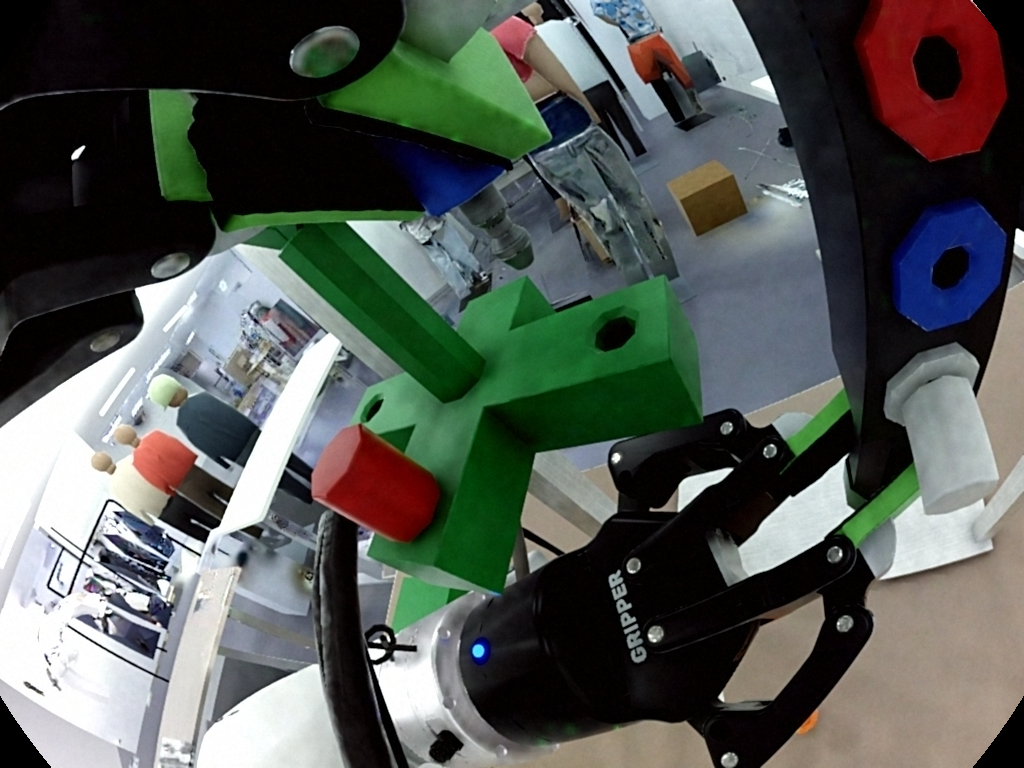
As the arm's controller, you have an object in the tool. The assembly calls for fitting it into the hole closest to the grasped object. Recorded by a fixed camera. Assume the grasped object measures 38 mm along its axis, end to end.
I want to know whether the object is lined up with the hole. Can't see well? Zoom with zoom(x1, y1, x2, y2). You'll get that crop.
zoom(340, 130, 690, 480)
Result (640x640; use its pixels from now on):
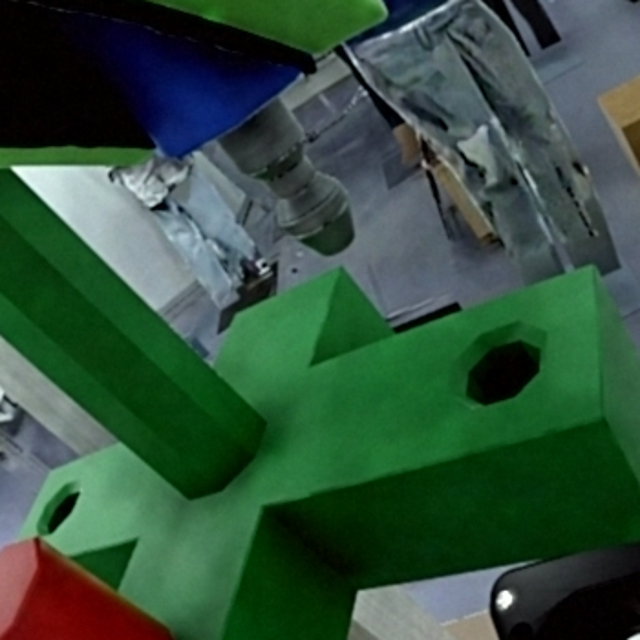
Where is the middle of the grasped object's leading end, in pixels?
(340, 246)
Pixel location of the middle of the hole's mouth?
(497, 363)
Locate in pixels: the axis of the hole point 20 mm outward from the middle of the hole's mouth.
(399, 223)
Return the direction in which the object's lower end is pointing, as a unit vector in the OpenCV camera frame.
[0.54, 0.62, 0.56]
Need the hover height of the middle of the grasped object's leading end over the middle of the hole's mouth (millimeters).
20.8
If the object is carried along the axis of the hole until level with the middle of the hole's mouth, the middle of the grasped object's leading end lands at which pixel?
(446, 383)
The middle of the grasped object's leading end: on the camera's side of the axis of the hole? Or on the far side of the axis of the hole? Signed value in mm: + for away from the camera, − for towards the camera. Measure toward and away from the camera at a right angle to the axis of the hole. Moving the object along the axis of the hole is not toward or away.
2.4
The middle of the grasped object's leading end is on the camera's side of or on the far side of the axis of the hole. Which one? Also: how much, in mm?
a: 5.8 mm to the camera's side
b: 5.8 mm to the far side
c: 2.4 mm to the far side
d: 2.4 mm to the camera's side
c
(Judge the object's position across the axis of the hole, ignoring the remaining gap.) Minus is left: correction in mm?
5.8 mm
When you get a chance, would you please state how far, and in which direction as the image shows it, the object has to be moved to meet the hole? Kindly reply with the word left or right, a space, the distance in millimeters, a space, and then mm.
right 5.8 mm
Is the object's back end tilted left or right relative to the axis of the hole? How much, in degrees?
3° right
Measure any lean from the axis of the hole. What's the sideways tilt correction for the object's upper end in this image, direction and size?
Left, 3°
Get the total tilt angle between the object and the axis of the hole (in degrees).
3
